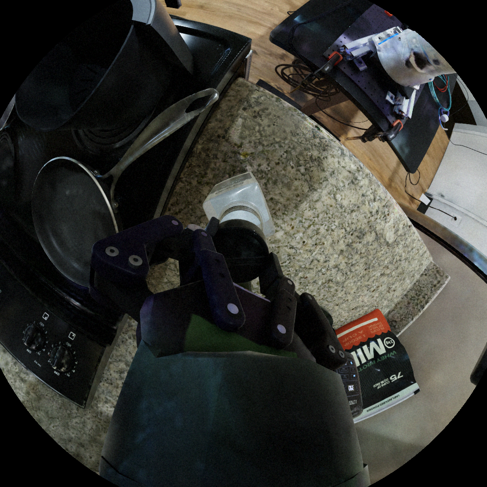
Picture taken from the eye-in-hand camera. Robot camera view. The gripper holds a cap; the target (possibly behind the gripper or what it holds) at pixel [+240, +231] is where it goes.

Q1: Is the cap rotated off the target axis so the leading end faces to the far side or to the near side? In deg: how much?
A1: 0°
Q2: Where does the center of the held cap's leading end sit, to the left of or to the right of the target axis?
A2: left
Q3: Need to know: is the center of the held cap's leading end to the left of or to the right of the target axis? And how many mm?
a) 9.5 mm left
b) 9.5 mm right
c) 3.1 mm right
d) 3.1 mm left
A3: d
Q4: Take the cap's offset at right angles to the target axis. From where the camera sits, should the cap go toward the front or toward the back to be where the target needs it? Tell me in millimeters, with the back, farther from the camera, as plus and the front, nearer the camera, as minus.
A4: -2.7 mm
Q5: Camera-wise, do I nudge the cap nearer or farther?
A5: nearer
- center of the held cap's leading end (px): x=237, y=247
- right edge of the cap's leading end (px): x=267, y=247
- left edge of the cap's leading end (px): x=207, y=246
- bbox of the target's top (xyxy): [216, 209, 263, 251]
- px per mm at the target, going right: 1.0
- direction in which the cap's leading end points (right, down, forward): [0.02, -0.46, 0.89]
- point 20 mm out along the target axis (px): x=240, y=240
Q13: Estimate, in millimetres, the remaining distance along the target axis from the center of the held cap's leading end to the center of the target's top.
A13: Unclear from this far: about 19 to 40 mm. A closer look would settle it.
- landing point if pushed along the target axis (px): x=237, y=233
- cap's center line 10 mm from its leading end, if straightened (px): x=237, y=252
